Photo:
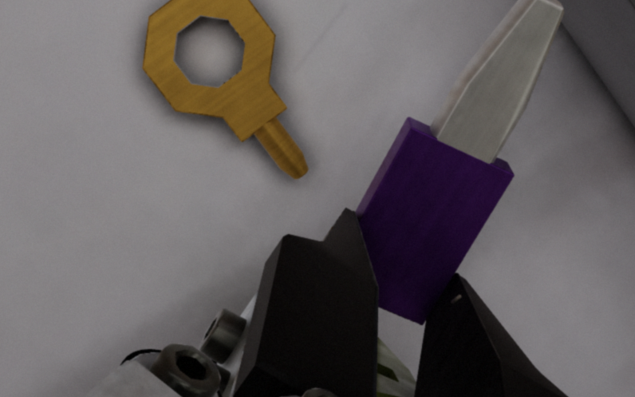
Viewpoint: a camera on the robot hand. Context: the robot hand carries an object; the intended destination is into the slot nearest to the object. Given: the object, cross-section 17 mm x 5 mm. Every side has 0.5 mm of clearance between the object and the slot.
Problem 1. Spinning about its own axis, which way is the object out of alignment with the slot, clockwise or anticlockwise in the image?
It's out anticlockwise.
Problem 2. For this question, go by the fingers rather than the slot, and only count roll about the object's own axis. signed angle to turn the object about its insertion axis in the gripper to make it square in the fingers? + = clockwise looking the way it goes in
+6°
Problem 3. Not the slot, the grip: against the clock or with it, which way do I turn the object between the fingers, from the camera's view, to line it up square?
with
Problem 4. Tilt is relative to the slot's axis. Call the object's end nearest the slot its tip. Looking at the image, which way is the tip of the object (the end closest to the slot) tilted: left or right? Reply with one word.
left
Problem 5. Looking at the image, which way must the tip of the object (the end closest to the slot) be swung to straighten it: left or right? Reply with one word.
right
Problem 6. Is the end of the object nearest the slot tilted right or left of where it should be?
left
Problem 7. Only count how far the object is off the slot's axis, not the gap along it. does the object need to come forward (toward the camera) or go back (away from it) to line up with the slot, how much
forward, 4 mm
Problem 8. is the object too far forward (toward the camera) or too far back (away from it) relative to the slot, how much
too far back, 4 mm
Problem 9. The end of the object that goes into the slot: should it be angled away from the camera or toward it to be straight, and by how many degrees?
Toward the camera, 15°
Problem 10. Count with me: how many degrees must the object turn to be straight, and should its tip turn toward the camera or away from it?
15 degrees, toward the camera.
